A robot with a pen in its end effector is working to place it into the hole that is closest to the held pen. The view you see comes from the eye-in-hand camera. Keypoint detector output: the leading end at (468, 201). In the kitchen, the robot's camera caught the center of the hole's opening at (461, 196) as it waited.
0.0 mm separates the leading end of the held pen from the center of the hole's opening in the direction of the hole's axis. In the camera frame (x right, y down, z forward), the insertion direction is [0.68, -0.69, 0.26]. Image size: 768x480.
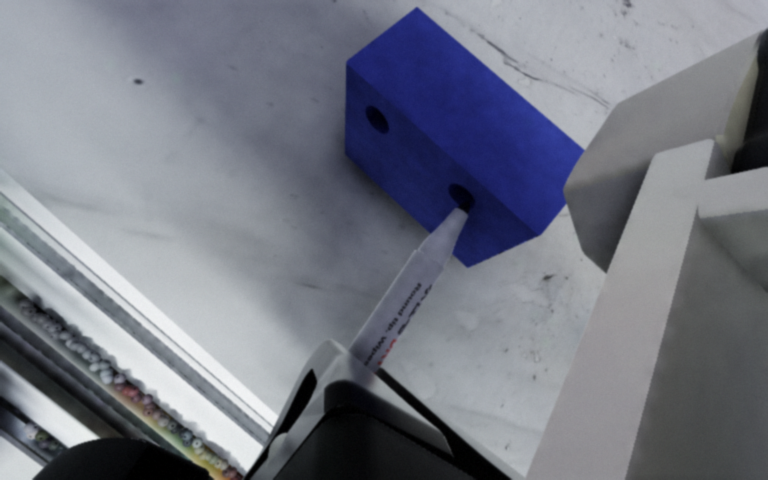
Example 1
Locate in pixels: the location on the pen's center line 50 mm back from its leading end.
(395, 311)

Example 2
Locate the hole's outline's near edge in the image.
(467, 189)

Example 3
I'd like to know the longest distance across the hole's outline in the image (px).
33 px

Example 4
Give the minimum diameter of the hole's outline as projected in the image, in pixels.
17 px

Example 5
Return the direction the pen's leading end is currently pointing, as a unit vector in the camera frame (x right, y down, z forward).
[0.57, -0.82, 0.10]

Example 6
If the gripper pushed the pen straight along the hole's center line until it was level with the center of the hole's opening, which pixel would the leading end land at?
(468, 201)

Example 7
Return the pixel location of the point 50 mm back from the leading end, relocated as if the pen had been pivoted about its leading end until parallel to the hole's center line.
(379, 296)

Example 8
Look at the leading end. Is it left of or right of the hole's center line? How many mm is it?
Right, 3.4 mm

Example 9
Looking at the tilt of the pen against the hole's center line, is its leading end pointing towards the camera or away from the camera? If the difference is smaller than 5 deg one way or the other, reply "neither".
Towards

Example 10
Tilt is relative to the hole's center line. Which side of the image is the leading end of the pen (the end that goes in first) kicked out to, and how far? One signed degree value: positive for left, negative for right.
9°

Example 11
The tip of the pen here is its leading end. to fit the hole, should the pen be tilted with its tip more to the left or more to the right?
right
